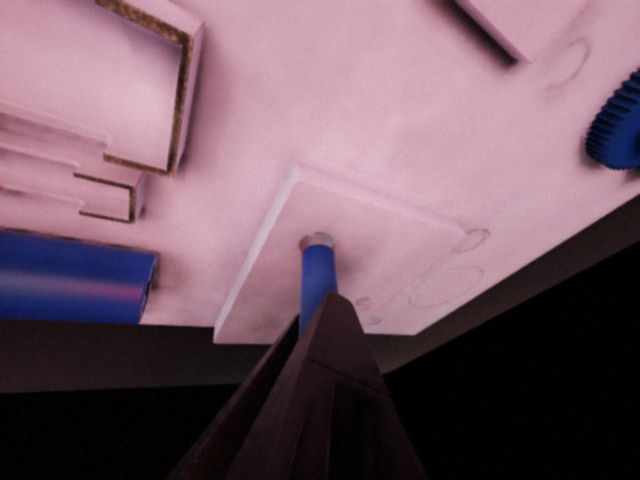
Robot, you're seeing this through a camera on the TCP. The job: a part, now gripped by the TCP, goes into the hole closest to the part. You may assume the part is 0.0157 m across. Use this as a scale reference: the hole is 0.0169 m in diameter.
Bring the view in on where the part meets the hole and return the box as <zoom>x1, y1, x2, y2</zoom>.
<zoom>250, 180, 380, 310</zoom>
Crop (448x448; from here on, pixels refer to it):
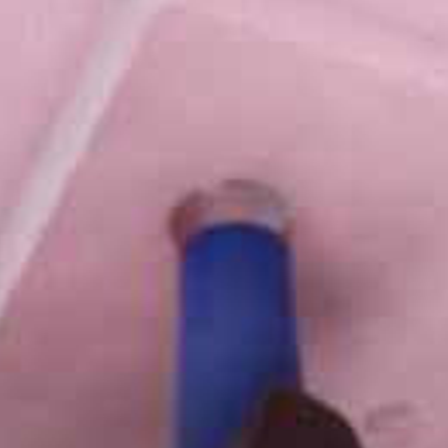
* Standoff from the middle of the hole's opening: 0.7 cm
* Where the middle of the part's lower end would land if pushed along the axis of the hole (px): (226, 220)
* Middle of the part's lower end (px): (235, 259)
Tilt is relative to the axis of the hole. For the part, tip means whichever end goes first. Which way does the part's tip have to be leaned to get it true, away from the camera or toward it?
Toward
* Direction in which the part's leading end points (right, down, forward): [-0.03, -0.70, 0.71]
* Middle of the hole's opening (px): (228, 221)
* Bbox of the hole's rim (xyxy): [168, 180, 286, 260]
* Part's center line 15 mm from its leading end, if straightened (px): (257, 352)
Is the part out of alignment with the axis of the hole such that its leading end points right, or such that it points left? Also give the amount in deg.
8° right
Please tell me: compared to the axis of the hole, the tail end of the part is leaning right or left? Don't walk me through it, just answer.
Left
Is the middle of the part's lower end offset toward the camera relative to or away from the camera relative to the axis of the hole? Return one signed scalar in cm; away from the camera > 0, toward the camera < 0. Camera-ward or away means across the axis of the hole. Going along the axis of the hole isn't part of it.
0.0
